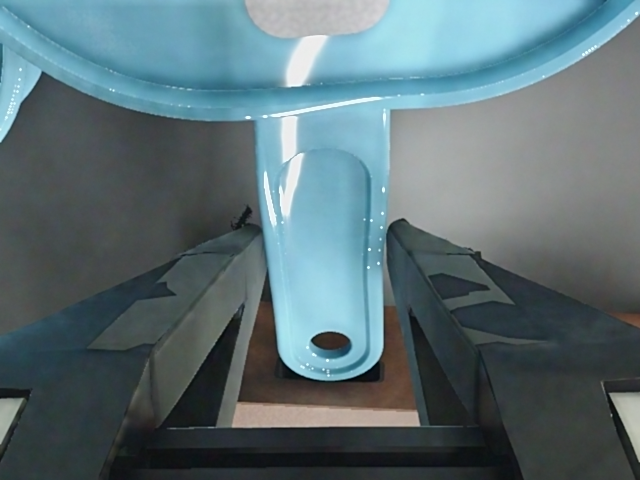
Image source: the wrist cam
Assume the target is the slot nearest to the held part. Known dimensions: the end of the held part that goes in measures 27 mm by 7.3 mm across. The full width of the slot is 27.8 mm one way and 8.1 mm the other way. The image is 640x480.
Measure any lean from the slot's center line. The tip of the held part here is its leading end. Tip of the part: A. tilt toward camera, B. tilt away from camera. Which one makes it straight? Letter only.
A
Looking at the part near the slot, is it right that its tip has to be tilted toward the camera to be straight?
Yes
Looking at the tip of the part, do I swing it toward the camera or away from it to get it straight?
Toward
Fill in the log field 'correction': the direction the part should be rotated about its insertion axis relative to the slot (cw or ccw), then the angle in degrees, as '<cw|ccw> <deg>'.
cw 4
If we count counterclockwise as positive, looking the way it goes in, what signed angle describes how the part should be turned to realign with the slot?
-4°
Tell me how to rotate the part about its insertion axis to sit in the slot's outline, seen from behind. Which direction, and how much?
Clockwise, 4 degrees
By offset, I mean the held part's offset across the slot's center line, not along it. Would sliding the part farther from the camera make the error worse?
No
